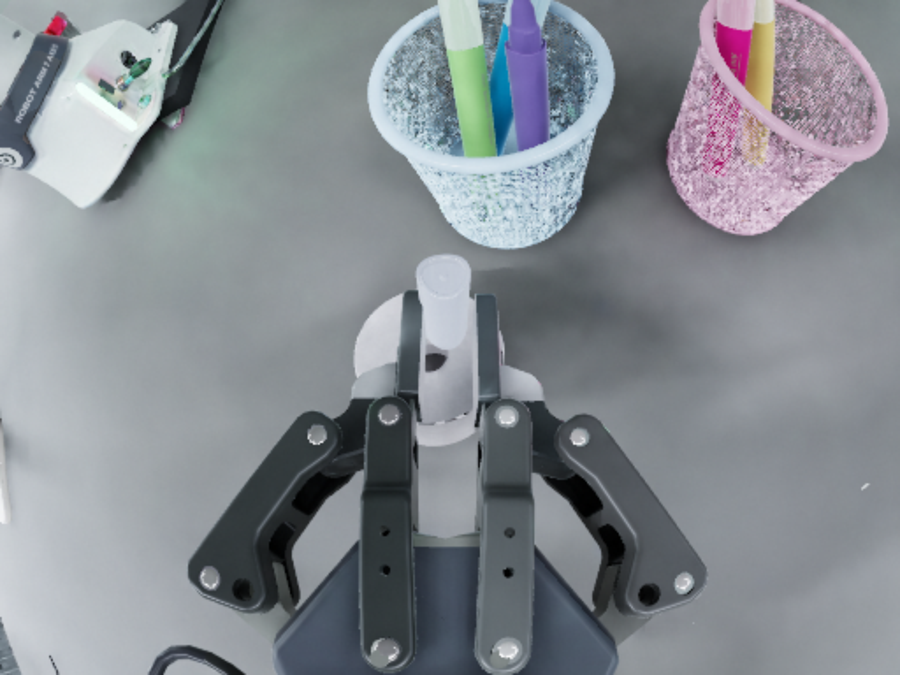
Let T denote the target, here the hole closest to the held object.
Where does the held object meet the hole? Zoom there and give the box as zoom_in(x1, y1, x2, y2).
zoom_in(360, 220, 550, 410)
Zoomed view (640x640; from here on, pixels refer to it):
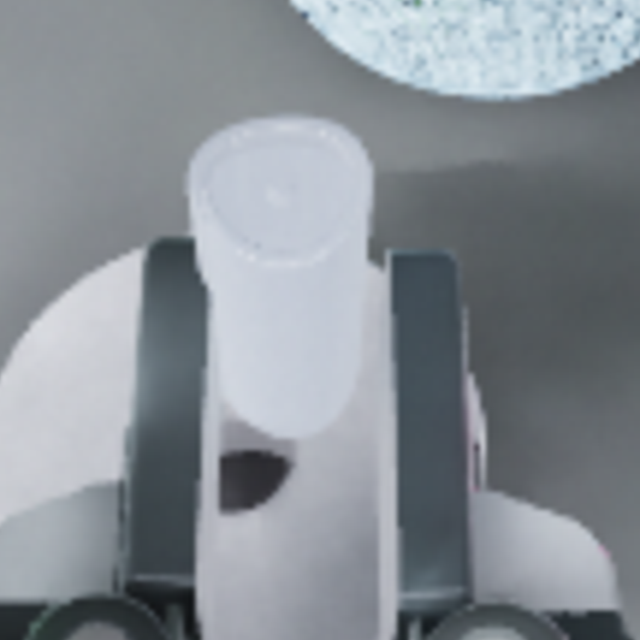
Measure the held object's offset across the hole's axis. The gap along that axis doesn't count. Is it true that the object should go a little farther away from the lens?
Yes
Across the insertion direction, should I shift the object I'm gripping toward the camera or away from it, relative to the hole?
I should shift it away from the camera.
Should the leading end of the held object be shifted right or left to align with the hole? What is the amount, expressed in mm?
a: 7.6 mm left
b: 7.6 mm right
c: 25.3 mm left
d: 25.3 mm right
a
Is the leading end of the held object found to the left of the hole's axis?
No
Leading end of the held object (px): (287, 369)
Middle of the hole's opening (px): (228, 441)
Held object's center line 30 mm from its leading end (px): (282, 211)
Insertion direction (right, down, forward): [0.04, 0.45, 0.89]
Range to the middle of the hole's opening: 16.9 cm
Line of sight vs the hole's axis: 25°
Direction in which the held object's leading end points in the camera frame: [0.01, 0.43, 0.90]
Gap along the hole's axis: 20.7 mm
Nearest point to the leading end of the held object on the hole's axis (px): (212, 358)
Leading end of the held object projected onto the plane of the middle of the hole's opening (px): (295, 452)
